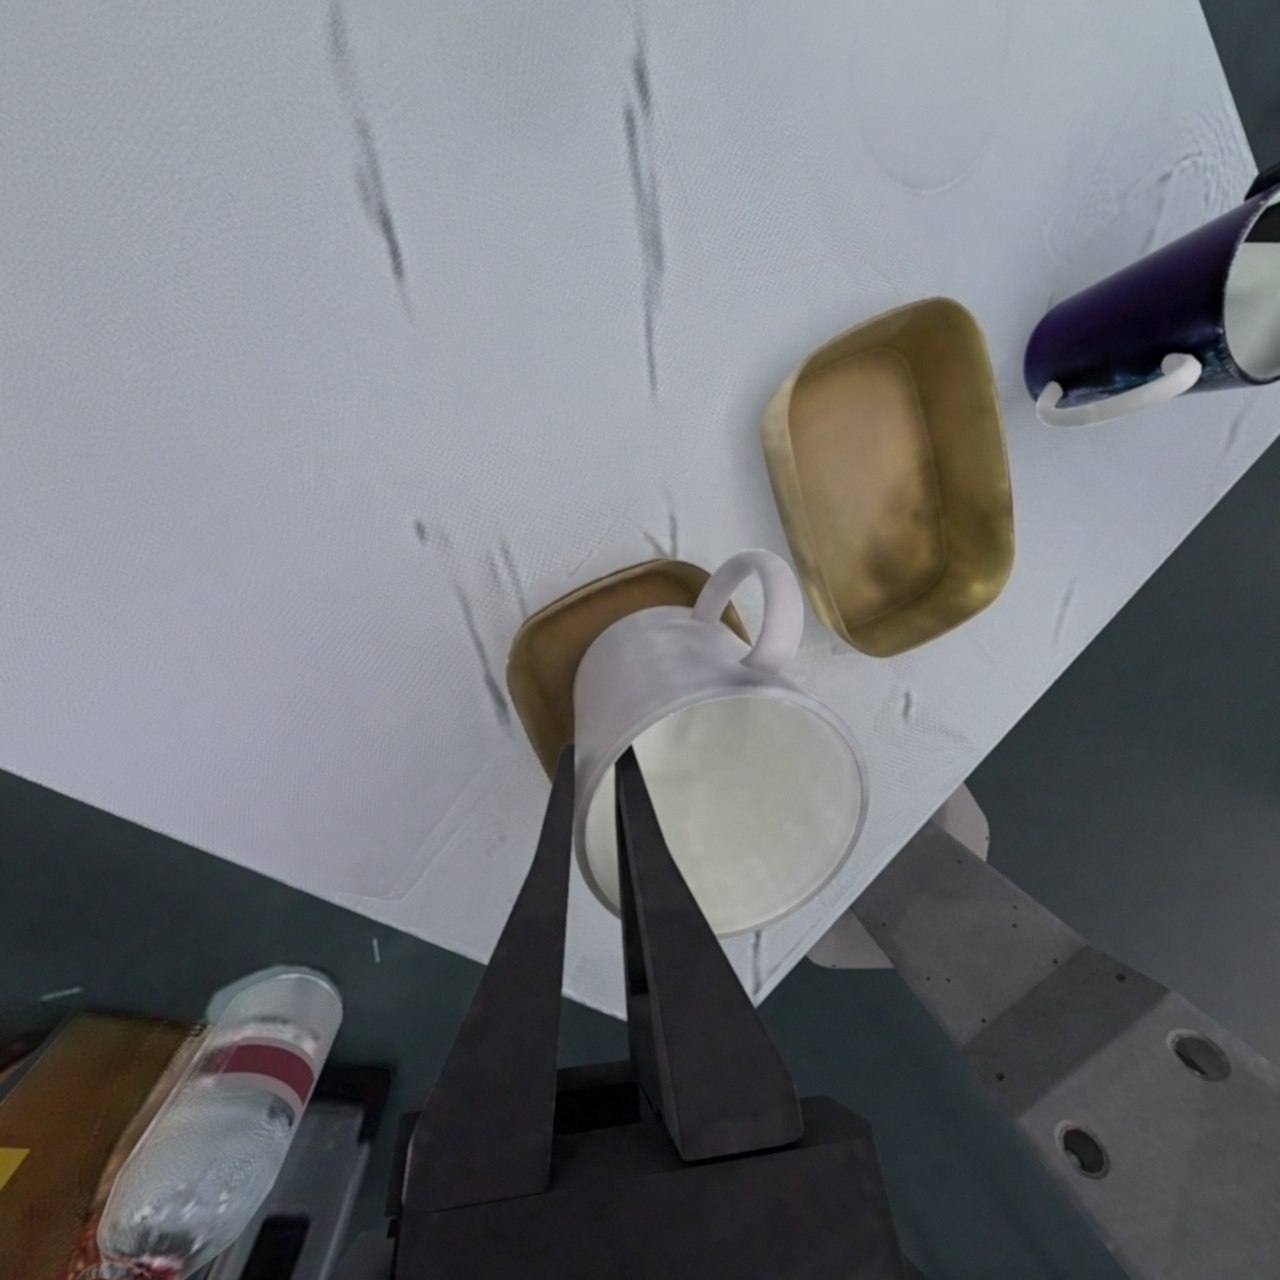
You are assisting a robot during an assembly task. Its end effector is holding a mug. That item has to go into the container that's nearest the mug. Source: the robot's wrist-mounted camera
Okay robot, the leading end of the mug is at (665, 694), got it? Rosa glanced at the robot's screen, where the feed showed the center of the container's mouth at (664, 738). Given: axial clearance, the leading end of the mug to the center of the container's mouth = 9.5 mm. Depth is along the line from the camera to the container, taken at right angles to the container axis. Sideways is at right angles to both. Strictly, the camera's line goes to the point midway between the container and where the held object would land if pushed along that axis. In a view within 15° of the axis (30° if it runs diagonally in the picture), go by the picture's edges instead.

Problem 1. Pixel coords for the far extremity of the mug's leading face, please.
(703, 760)
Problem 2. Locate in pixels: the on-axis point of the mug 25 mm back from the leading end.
(677, 719)
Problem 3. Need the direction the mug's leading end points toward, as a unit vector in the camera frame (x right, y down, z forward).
[-0.15, -0.30, 0.94]
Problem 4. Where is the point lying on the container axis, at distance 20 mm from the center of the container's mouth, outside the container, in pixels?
(675, 758)
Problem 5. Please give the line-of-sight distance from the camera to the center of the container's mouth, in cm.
23.0 cm
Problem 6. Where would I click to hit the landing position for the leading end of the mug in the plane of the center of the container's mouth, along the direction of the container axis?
(660, 687)
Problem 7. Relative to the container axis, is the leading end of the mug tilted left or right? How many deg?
3.8° right
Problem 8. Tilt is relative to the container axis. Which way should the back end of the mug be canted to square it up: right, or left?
It should be canted right.
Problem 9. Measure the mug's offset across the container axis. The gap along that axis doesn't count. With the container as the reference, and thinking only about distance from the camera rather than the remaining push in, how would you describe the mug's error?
Closer to the camera than the target
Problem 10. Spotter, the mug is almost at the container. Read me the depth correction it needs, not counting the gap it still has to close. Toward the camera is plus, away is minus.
-25.9 mm
